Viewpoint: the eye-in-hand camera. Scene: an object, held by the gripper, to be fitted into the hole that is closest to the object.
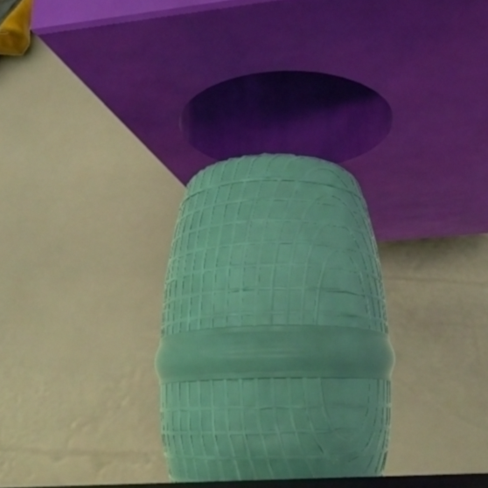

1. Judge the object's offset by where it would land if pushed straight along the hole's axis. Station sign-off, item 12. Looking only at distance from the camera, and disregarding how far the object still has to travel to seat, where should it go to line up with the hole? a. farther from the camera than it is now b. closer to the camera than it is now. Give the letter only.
a
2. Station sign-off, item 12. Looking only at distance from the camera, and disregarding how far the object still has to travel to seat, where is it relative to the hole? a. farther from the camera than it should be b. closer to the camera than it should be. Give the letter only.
b
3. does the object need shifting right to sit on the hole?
yes
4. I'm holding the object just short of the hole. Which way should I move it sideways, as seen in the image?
Right.
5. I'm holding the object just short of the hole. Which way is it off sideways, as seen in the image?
Left.
